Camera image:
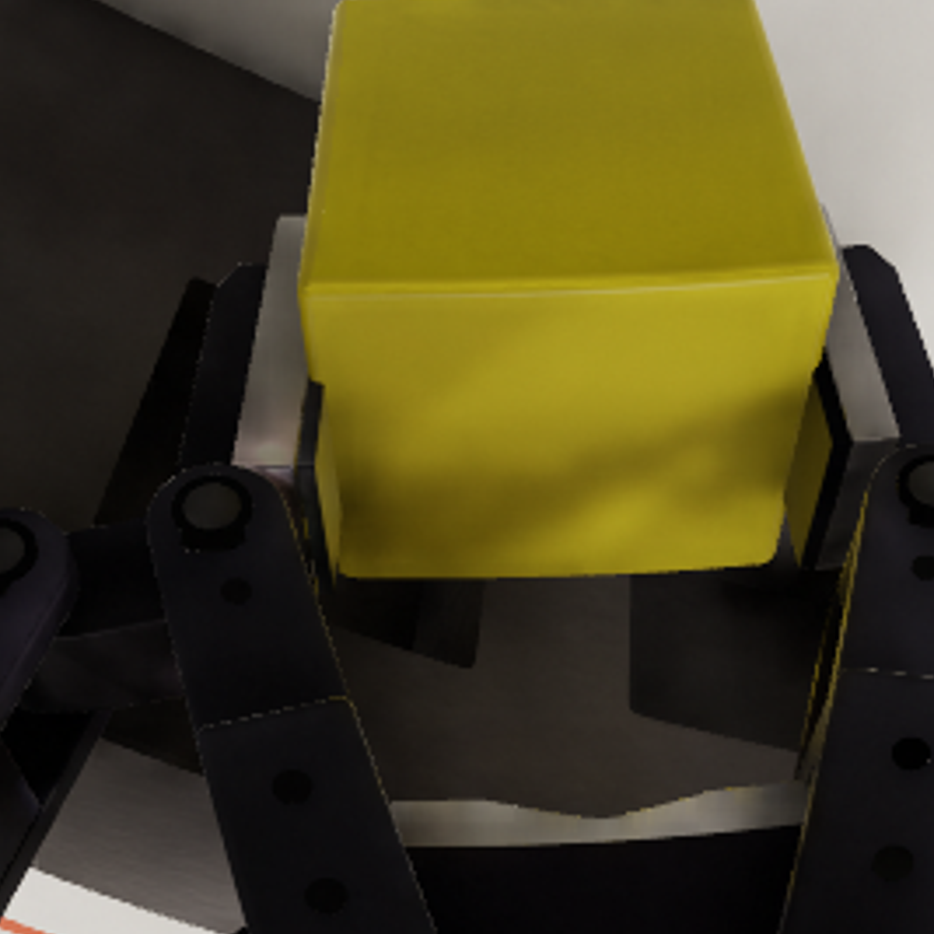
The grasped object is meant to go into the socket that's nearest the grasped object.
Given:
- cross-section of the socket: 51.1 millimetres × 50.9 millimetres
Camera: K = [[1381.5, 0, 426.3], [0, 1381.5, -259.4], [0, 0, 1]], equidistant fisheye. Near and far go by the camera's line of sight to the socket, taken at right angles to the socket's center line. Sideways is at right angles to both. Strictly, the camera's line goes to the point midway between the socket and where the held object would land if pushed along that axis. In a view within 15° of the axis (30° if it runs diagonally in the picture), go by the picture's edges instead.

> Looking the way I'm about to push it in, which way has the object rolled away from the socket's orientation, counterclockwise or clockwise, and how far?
Counterclockwise, 6.2°.
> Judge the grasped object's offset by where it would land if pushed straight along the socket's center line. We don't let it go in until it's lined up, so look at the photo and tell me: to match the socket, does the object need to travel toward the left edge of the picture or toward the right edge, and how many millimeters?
Toward the left edge, 21.2 mm
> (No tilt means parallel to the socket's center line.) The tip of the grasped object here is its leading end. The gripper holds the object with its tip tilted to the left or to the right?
The tip is tilted to the right.
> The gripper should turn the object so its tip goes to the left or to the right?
So the tip goes to the left.
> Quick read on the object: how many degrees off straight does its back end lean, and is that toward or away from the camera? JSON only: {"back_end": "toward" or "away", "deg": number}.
{"back_end": "toward", "deg": 13.4}
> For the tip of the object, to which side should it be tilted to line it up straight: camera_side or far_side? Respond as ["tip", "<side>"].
["tip", "camera_side"]
